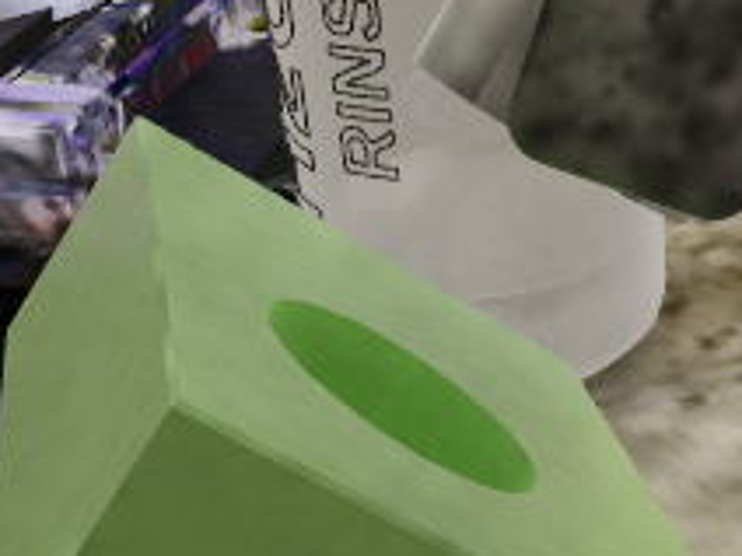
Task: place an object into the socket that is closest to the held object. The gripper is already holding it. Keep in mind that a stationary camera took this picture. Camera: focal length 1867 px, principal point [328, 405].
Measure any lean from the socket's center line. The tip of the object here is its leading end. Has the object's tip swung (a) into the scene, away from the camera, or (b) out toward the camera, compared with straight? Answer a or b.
b
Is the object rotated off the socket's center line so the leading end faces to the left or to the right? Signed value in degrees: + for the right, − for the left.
3
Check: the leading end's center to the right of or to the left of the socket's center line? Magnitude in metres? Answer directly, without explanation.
Left, 0.002 m
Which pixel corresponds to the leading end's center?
[550, 140]
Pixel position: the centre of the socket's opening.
[404, 393]
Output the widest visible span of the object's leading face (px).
321 px
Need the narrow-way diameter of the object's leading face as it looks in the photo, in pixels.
20 px
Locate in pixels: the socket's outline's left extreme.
[271, 302]
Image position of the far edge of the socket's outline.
[424, 361]
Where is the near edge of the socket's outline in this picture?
[379, 430]
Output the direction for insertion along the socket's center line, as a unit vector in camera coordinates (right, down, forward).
[-0.54, 0.80, 0.28]
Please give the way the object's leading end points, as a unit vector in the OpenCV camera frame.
[-0.50, 0.83, 0.24]
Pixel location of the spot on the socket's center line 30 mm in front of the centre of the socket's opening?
[574, 145]
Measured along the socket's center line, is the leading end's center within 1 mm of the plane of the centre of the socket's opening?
No
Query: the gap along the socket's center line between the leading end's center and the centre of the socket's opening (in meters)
0.029 m
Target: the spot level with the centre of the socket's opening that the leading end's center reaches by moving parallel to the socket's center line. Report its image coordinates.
[383, 385]
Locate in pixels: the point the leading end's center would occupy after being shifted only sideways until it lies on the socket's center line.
[570, 151]
